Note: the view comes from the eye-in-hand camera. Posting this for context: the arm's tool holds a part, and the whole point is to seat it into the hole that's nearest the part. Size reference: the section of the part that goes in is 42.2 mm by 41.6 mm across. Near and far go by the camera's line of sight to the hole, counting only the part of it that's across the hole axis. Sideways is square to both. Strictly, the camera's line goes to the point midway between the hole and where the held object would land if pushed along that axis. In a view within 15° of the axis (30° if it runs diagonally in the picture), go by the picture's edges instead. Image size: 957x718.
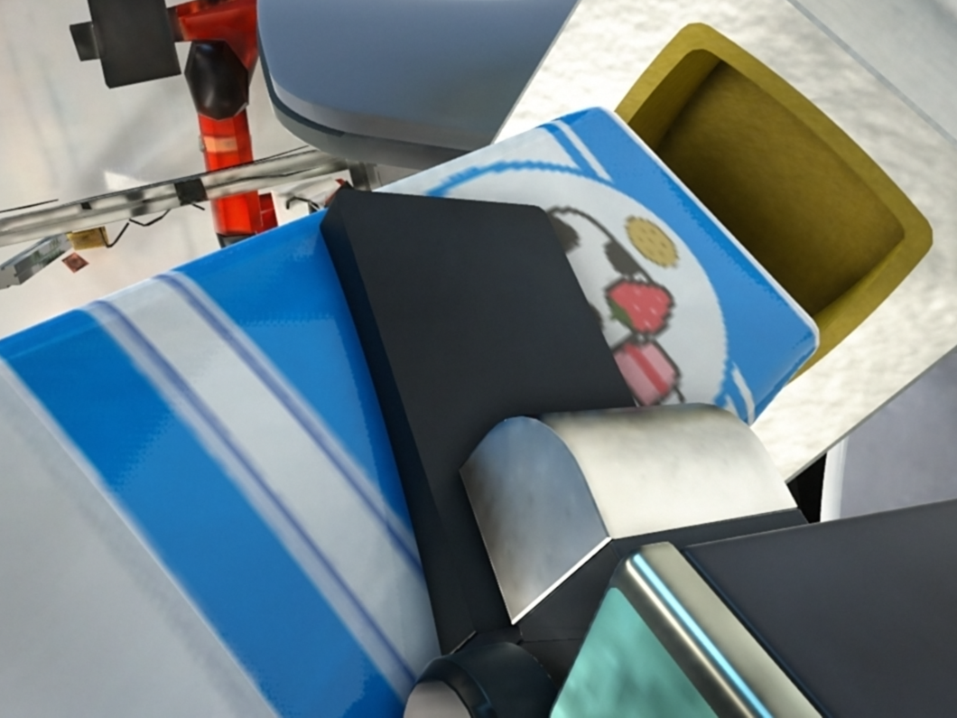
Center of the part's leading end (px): (627, 302)
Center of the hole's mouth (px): (720, 228)
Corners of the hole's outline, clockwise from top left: (697, 26), (928, 234), (741, 405), (555, 223)
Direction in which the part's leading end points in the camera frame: [0.55, -0.35, 0.76]
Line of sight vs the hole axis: 30 degrees
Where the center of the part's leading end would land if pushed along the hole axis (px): (712, 234)
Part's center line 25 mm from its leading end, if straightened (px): (521, 388)
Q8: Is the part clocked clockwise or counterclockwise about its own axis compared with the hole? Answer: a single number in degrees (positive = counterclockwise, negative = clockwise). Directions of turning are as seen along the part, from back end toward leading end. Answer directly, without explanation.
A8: -2
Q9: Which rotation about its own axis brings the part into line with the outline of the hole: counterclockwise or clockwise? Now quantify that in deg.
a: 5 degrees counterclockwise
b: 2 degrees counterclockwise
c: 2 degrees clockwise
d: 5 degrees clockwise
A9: b
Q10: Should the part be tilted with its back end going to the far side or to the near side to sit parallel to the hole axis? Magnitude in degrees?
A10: 0 degrees
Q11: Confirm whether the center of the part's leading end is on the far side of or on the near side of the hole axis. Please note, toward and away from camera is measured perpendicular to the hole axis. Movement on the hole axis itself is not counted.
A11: Far side
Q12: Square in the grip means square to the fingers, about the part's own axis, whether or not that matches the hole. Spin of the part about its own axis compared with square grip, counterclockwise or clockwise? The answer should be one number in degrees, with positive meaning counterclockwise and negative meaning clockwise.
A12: -2
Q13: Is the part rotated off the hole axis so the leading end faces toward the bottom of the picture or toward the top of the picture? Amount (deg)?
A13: 1 degree down
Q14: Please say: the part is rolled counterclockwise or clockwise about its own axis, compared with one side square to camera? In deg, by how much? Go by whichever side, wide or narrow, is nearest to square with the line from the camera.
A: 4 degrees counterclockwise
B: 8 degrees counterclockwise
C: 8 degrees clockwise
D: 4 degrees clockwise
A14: B
